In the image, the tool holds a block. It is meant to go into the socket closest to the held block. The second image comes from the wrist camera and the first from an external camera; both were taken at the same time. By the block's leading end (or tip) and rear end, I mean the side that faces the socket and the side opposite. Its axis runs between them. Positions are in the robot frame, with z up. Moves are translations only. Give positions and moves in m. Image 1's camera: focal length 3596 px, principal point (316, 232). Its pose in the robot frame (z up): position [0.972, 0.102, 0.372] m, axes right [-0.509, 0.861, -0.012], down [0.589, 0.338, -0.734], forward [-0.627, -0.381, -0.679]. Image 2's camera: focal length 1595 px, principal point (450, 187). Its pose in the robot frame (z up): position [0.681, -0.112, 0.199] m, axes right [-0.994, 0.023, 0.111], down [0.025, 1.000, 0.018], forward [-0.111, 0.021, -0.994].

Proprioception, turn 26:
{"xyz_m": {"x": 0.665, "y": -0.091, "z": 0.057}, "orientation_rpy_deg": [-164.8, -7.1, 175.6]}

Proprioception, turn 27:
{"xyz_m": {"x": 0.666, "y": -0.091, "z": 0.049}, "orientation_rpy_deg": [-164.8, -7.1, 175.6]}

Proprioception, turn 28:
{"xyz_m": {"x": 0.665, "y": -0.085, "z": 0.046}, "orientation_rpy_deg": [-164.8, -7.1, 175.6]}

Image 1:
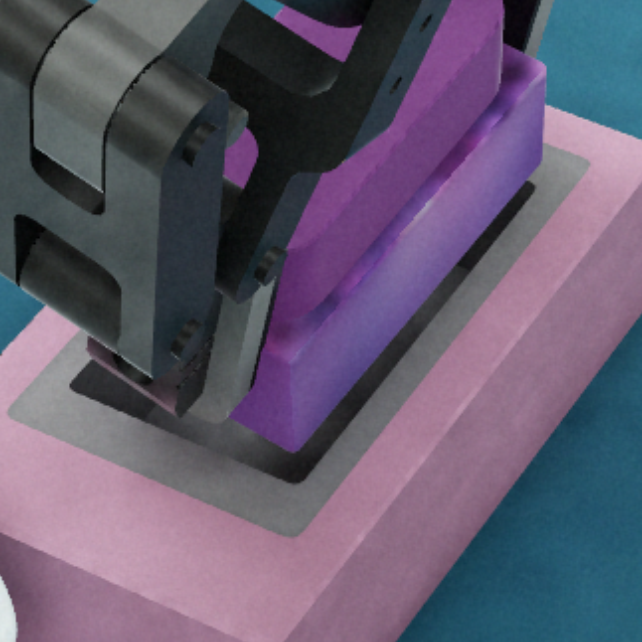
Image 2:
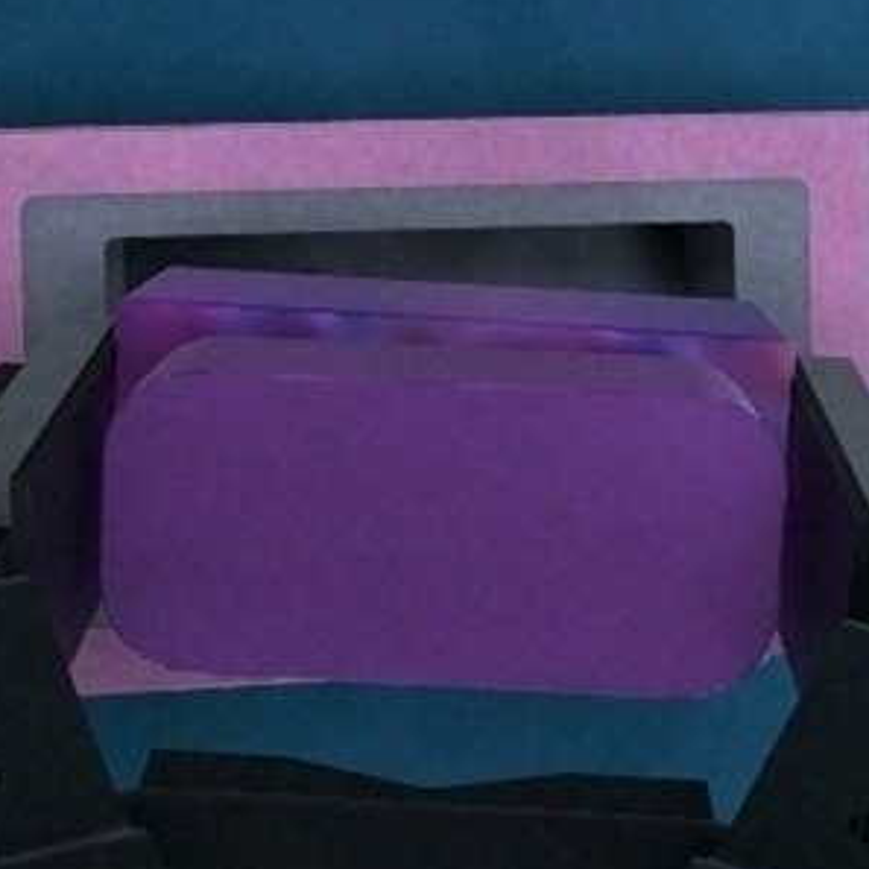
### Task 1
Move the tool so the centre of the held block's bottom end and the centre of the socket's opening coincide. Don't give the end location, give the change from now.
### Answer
{"x": 0.002, "y": -0.002, "z": -0.005}
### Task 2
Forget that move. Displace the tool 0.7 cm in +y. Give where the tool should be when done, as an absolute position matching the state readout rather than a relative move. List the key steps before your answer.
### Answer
Now at {"x": 0.665, "y": -0.085, "z": 0.046}
Move by {"x": 0.000, "y": 0.007, "z": 0.000}
x: 0.665 + 0.000 = 0.665
y: -0.085 + 0.007 = -0.078
z: 0.046 + 0.000 = 0.046
Answer: {"x": 0.665, "y": -0.078, "z": 0.046}
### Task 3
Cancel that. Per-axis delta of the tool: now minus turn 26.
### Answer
{"x": 0.000, "y": 0.006, "z": -0.011}
